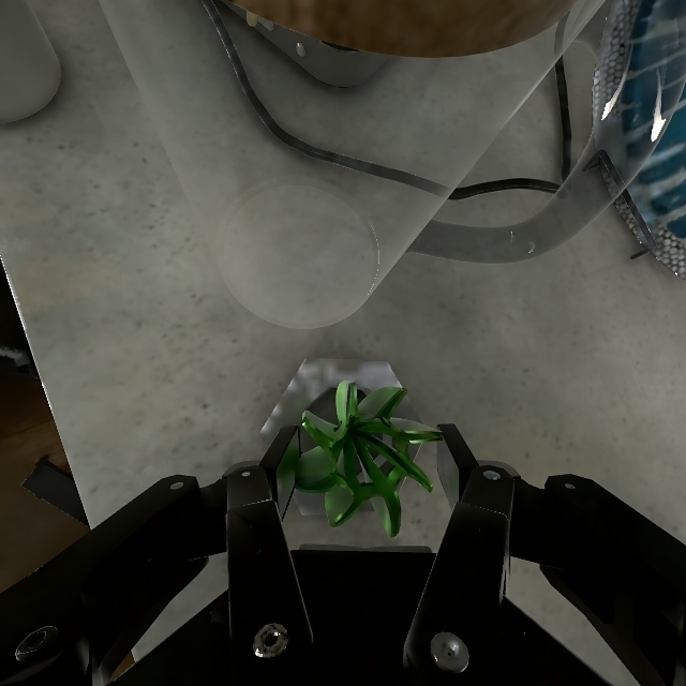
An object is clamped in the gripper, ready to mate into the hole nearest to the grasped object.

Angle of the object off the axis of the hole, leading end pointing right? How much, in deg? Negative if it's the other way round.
1
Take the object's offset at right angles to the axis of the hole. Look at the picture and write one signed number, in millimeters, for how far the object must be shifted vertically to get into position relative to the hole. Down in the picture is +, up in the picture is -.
+1.1 mm
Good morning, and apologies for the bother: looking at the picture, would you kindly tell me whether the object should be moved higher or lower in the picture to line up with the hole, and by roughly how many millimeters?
Lower, by 1.1 mm
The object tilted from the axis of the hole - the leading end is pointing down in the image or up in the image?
up
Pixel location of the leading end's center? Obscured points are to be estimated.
(349, 431)
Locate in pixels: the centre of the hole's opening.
(347, 432)
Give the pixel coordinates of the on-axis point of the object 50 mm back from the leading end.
(372, 459)
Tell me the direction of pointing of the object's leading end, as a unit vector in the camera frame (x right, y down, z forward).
[-0.16, 0.04, 0.99]
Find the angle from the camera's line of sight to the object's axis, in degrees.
16 degrees
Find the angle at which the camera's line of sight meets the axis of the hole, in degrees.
12 degrees
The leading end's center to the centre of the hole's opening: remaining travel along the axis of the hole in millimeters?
Unclear from nearly end-on: about 0 to 15 mm. A side view would settle it.
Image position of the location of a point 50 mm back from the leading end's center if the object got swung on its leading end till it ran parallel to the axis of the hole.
(374, 438)
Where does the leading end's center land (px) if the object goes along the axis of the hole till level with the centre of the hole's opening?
(347, 430)
